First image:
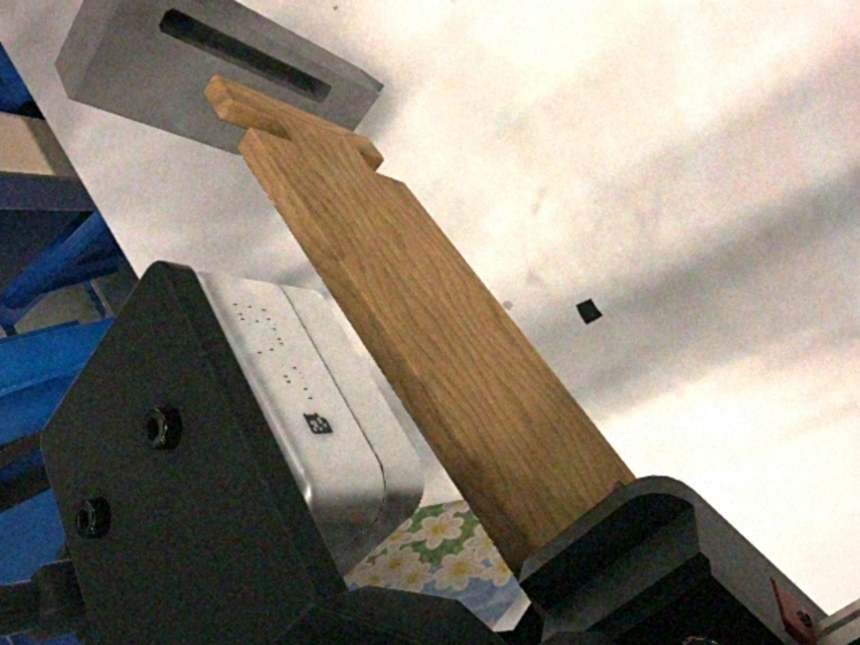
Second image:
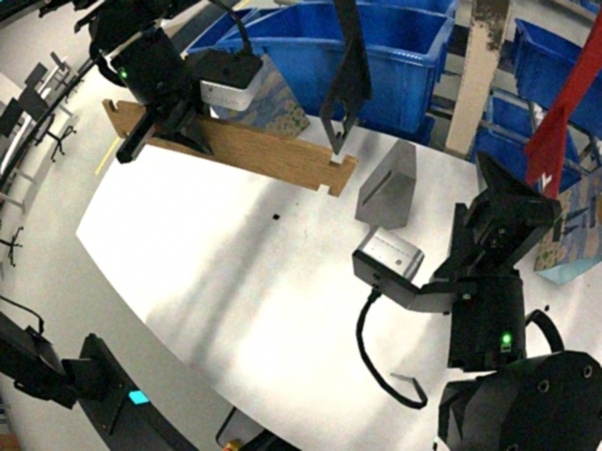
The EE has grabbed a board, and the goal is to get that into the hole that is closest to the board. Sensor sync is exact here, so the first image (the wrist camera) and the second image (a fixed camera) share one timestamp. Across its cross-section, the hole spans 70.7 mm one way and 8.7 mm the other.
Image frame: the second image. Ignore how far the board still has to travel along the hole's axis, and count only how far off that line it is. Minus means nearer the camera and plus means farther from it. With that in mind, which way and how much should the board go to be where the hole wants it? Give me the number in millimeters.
-1 mm
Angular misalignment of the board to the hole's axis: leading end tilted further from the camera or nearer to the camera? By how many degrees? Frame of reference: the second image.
Nearer, 3 degrees
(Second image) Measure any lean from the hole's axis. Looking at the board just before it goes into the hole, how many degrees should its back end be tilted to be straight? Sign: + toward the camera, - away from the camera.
+3°
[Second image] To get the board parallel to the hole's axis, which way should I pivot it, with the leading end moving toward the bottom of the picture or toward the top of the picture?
Down
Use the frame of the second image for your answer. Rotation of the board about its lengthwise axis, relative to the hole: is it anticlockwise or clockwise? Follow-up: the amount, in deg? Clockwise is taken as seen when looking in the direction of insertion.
Clockwise, 1 degree
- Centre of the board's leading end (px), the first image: (294, 117)
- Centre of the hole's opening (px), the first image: (254, 61)
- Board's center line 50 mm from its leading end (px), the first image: (366, 216)
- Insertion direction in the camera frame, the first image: [-0.49, -0.74, 0.47]
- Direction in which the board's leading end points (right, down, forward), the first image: [-0.53, -0.74, 0.42]
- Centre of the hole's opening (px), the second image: (375, 189)
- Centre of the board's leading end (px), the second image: (347, 179)
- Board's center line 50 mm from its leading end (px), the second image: (303, 165)
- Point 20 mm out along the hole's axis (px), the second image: (359, 183)
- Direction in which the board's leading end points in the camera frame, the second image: [0.96, 0.29, 0.04]
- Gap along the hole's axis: 33 mm
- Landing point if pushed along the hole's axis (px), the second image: (375, 190)
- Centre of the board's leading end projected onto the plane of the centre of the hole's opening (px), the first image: (258, 63)
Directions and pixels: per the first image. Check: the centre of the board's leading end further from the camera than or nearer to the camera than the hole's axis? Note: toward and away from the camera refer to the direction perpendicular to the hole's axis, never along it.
Further
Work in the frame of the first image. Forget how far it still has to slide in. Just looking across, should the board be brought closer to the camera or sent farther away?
closer
